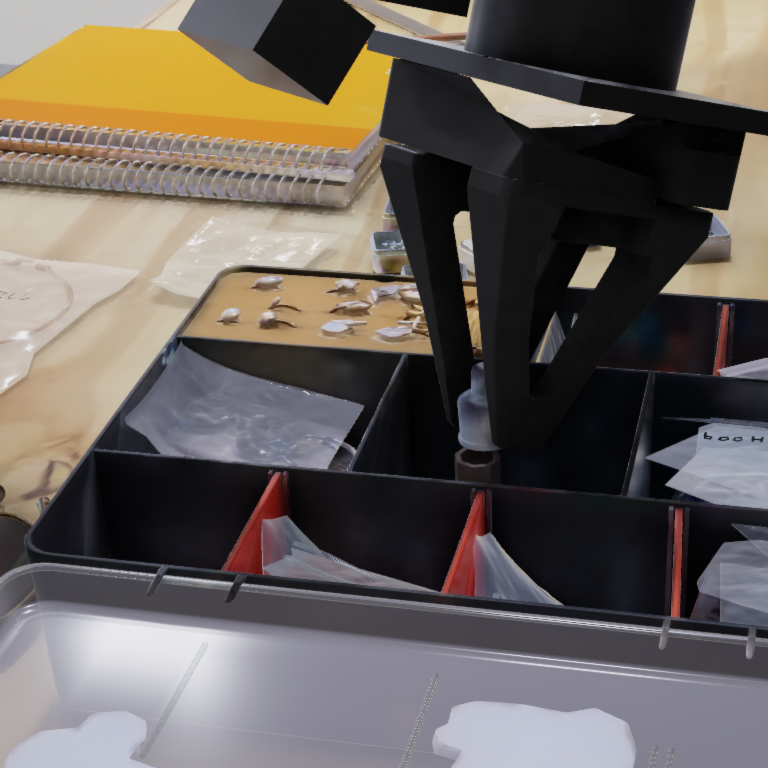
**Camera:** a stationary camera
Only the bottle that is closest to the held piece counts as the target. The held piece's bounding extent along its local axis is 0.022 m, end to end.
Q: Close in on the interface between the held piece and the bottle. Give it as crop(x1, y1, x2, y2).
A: crop(410, 370, 550, 510)
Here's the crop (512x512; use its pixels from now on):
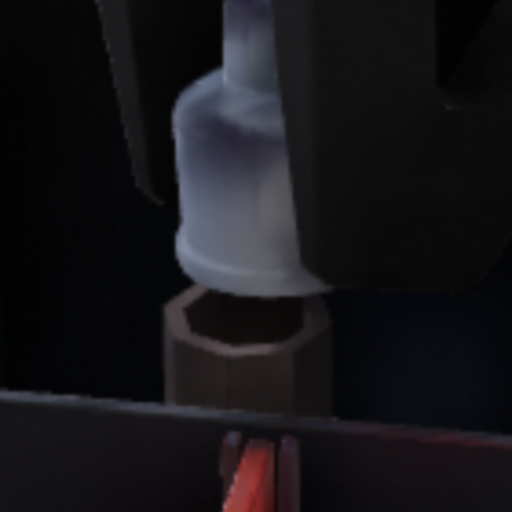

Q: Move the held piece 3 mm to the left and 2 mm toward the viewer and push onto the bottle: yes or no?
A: No. Tilt the held piece's rear end 3.6° to the right and 3.9° toward the viewer, pivoting on its bottom. Then make that move, and guide it straight on.
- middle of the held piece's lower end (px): (288, 250)
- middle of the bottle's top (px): (247, 315)
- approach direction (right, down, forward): [0.03, 0.89, 0.45]
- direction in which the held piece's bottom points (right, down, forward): [0.09, 0.92, 0.39]
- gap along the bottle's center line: 4 mm
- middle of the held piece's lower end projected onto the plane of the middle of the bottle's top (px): (288, 299)
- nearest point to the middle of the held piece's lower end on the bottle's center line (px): (247, 266)
